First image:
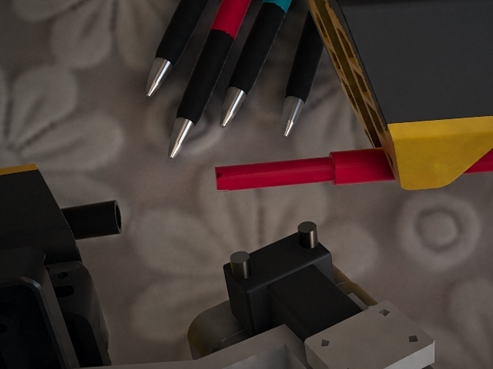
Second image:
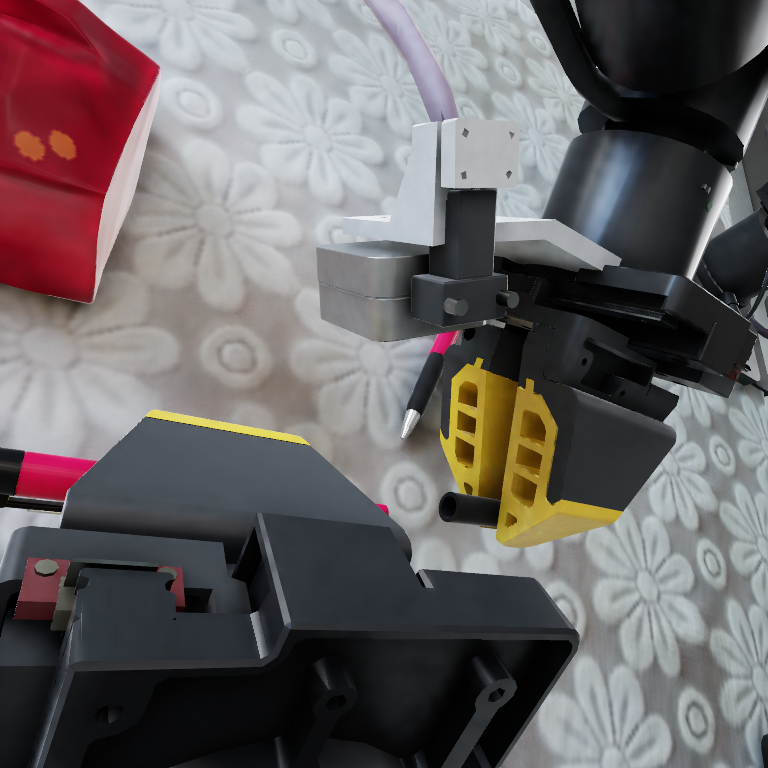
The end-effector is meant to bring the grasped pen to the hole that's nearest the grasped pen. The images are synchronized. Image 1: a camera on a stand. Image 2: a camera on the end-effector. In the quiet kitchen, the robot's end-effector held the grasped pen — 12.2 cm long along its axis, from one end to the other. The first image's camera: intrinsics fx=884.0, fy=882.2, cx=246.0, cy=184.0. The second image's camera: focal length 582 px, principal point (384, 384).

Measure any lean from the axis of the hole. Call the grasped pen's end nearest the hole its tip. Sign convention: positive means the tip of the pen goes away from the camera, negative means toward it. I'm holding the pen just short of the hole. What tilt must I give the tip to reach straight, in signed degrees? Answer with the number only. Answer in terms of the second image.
6

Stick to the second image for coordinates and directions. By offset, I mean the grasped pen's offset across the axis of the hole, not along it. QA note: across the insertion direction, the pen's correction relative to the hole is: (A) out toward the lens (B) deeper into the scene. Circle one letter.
B

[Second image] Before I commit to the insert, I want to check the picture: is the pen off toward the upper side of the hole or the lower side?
It's off toward the lower side in the picture.

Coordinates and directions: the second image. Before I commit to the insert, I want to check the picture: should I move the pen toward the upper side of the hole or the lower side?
Move it toward the upper side in the picture.

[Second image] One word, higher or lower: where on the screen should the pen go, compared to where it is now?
higher
